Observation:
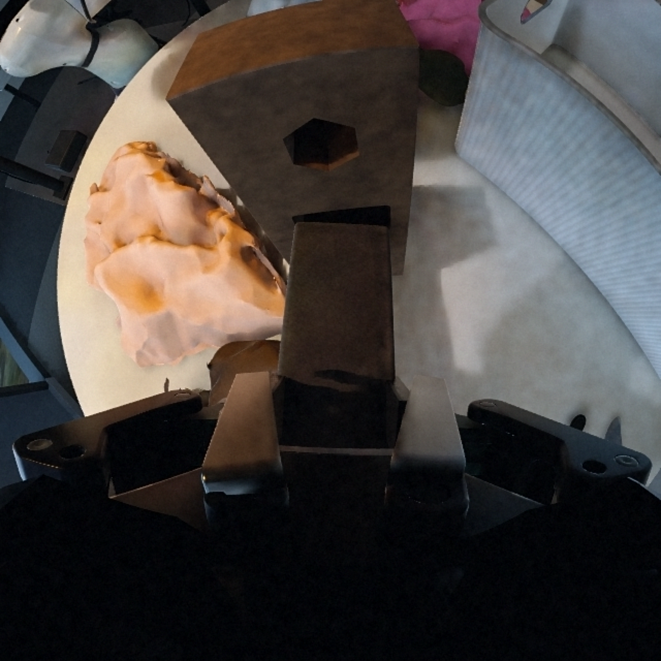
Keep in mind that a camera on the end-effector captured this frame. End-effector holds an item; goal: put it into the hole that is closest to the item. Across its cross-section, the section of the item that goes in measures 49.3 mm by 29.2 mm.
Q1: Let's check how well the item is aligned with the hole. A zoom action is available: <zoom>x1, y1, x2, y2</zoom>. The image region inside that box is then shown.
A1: <zoom>180, 100, 570, 490</zoom>
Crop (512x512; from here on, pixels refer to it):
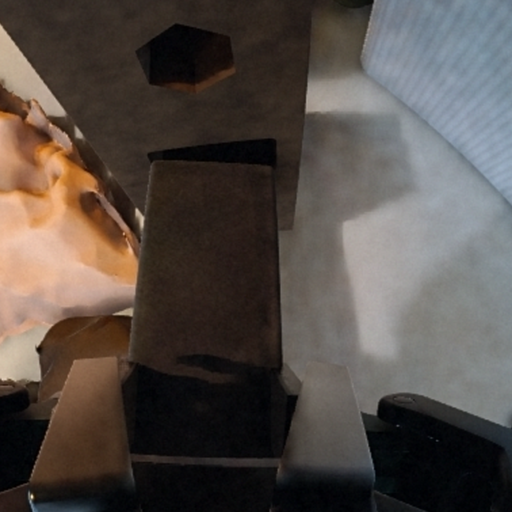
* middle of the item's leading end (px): (212, 181)
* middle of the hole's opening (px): (215, 163)
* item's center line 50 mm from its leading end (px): (207, 290)
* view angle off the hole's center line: 59.3°
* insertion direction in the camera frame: [-0.04, -0.98, 0.21]
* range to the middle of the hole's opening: 17.6 cm
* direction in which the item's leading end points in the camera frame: [0.05, -0.93, 0.36]
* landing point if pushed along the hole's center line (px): (211, 172)
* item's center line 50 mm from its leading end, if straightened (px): (218, 296)
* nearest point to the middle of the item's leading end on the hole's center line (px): (215, 172)
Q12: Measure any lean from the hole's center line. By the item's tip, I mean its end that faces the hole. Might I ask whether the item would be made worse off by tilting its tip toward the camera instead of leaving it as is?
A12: No
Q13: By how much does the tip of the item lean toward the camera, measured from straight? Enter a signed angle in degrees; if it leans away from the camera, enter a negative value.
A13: -9.2°
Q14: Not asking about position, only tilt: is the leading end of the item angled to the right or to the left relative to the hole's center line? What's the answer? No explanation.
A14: right
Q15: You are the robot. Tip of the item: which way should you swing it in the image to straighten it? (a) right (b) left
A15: b
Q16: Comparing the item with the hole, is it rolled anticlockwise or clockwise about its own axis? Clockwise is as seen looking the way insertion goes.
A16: clockwise
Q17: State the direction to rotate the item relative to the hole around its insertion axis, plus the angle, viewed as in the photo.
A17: counterclockwise, 9.6°
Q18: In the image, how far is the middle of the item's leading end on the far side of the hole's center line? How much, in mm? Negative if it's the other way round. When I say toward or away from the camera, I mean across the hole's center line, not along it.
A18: 7.5
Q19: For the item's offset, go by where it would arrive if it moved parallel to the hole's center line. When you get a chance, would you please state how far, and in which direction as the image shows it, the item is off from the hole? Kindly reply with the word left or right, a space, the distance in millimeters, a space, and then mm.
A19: left 1.7 mm
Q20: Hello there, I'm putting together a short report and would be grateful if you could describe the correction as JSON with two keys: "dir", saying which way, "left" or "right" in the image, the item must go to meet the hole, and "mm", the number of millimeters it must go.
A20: {"dir": "right", "mm": 1.7}
